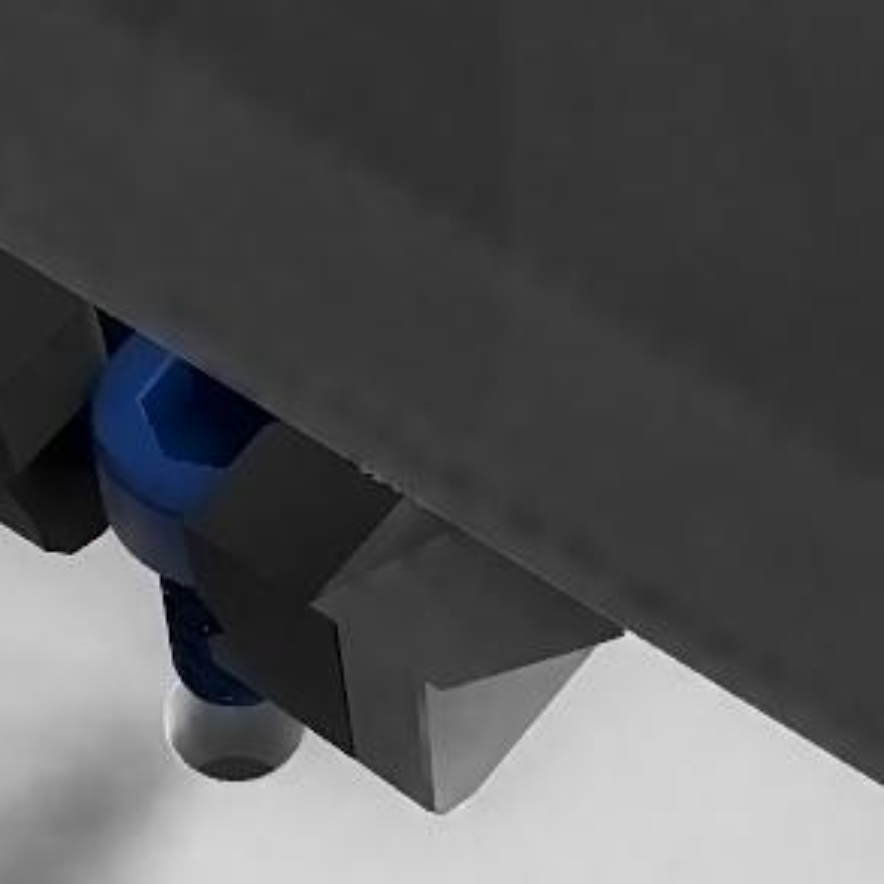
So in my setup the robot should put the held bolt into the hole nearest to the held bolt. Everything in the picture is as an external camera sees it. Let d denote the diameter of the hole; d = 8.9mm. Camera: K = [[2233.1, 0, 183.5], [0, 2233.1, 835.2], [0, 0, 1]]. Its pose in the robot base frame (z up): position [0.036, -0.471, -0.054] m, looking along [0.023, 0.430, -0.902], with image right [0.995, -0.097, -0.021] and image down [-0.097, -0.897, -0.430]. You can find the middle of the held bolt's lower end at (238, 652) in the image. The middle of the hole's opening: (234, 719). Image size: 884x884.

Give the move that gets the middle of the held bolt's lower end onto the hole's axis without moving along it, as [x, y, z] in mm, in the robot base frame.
[-0.2, 0.4, 0.0]
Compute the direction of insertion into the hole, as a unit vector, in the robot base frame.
[0.00, 0.00, -1.00]
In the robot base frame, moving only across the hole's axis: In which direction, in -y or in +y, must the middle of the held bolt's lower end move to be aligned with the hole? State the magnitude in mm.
0 mm
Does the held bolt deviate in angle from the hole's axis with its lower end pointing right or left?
right
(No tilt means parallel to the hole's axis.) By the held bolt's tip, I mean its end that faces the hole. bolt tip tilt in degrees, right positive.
3
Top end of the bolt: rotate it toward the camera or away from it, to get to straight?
Away
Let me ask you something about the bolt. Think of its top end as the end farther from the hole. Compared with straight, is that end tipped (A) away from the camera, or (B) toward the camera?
B
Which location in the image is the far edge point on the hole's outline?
(234, 659)
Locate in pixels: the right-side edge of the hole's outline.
(303, 719)
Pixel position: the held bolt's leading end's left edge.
(171, 654)
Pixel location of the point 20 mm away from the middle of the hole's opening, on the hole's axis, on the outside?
(234, 555)
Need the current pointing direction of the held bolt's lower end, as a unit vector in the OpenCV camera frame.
[0.07, 0.37, 0.93]
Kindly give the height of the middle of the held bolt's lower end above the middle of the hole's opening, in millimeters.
9 mm
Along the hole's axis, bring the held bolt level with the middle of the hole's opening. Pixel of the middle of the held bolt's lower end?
(237, 723)
